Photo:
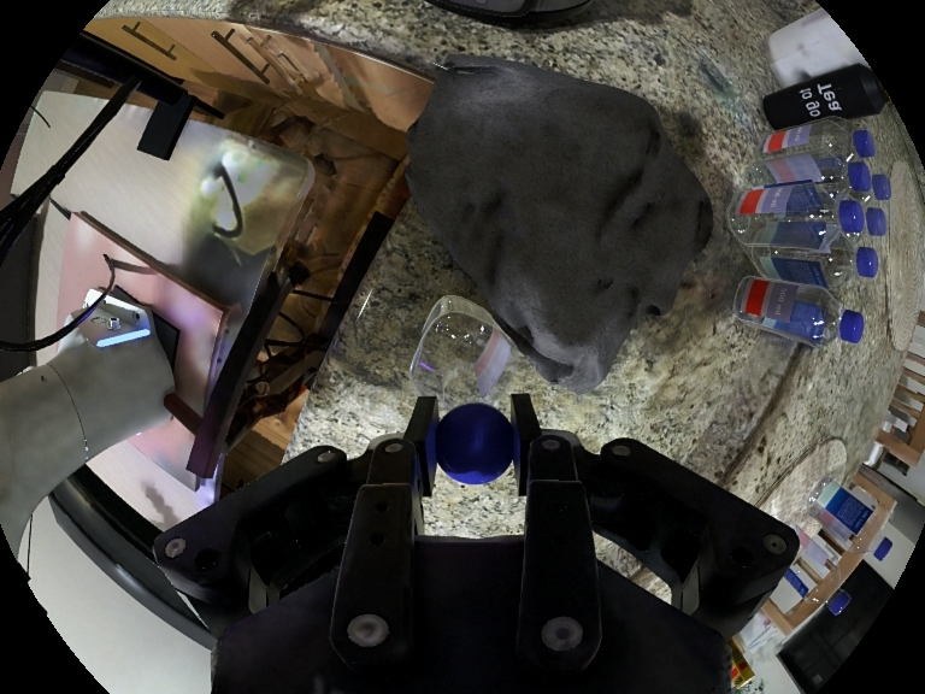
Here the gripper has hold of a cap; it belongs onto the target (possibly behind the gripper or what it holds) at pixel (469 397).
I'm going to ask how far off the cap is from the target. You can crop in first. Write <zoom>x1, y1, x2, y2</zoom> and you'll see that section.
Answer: <zoom>400, 360, 570, 530</zoom>
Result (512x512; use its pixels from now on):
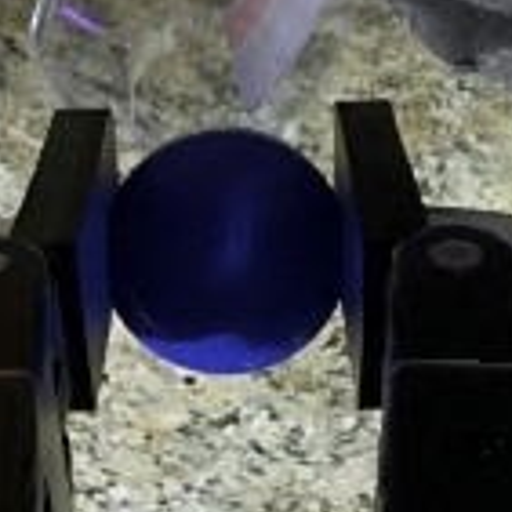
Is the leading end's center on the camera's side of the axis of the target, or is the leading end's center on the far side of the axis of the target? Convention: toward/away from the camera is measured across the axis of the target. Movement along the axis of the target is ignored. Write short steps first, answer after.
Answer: Leading end at [225, 238], target at [208, 113]
Gap along the axis ≈ 29.9 mm
Pushed straight on, it lands at [211, 148]
Its miss has a component of 35.1 px away from the camera
Scale that way ≈ 5.61 px/mm
Offset = 35.1 / 5.61 = 6.3 mm
Final answer: Far side
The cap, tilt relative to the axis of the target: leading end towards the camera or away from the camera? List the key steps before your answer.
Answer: Leading end at [225, 238]
20 mm back along its center line: [225, 259]
If it were straight, that would be at [237, 319]
The difference has a component of 54.0 px towards the camera
At about 6.98 px/mm, that's 54.0 / 6.98 = 7.7 mm
Its back end leans asin(7.7 / 20) = 23° that way, so its leading end points away from the camera
Final answer: Away
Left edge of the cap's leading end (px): [112, 253]
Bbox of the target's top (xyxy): [130, 39, 286, 183]
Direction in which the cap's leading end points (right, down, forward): [0.03, 0.14, 0.99]
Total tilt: 23 degrees
